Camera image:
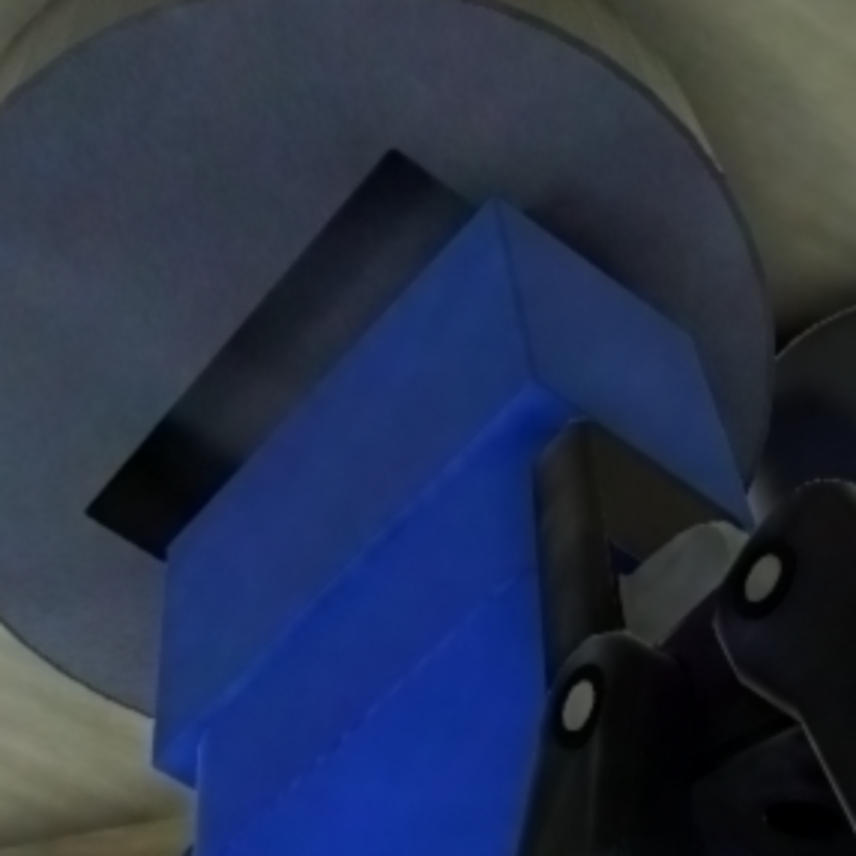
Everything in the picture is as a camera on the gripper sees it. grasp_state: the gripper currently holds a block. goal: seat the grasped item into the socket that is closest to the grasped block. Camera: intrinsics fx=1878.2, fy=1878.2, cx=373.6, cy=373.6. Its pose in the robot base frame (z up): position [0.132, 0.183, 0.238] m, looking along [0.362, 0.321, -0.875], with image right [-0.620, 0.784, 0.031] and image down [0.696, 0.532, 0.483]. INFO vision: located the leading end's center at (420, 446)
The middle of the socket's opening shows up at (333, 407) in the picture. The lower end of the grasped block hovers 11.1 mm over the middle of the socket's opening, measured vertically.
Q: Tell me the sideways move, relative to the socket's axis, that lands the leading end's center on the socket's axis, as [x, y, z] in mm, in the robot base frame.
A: [7.1, -7.6, 0.0]

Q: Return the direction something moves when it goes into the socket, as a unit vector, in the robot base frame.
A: [0.00, 0.00, -1.00]

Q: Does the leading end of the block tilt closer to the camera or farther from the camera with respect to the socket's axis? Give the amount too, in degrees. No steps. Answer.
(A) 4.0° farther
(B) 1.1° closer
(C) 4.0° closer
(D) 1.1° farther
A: C

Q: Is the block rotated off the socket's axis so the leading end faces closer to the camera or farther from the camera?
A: Closer

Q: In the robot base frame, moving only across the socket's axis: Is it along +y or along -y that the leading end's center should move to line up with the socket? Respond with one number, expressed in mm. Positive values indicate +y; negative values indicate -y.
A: -7.6

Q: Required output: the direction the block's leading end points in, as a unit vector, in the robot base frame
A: [-0.04, -0.05, -1.00]

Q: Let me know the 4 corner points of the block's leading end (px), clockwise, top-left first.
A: (494, 193), (693, 337), (358, 662), (164, 549)

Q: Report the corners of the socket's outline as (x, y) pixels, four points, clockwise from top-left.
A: (392, 145), (599, 296), (283, 635), (82, 513)

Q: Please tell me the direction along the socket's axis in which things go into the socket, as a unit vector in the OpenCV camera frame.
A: [-0.03, -0.48, 0.88]

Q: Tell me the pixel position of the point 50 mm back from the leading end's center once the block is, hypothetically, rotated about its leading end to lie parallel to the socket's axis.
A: (447, 712)

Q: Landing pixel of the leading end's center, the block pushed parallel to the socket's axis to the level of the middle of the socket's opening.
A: (416, 401)

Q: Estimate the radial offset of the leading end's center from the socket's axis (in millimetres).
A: 10.4 mm
